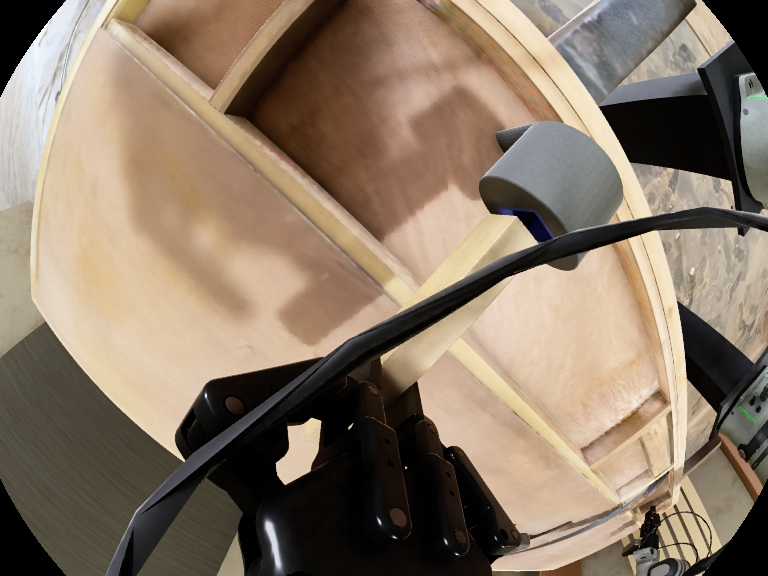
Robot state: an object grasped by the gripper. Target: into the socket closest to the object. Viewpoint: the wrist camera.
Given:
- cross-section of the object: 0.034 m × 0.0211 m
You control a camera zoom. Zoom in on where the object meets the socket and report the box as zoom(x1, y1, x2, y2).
zoom(330, 90, 640, 400)
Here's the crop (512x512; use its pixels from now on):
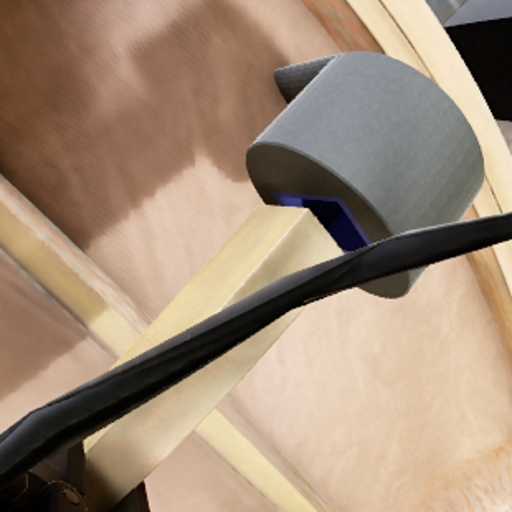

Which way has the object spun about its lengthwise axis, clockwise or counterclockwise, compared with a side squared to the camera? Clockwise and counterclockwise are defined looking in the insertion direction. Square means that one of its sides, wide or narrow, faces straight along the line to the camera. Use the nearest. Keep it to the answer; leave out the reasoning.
Clockwise

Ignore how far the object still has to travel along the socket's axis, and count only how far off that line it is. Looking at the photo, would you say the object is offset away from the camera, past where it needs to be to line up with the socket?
Yes

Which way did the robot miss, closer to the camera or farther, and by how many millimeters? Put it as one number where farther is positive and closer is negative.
+2 mm

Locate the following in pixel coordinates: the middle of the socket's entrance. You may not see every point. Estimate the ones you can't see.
x=324, y=224

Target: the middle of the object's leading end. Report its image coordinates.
x=300, y=228

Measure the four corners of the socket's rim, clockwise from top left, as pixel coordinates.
x=277, y=196, x=337, y=202, x=375, y=258, x=313, y=242

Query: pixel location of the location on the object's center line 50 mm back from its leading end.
x=200, y=342

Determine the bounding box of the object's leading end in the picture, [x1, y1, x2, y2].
[258, 203, 348, 257]

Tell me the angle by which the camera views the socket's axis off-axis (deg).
69 degrees

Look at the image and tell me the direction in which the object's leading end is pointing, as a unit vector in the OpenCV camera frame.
[0.67, -0.74, -0.12]

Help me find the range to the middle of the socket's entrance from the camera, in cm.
16.4 cm

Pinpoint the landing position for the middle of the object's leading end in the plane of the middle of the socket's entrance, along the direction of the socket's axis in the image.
x=311, y=216
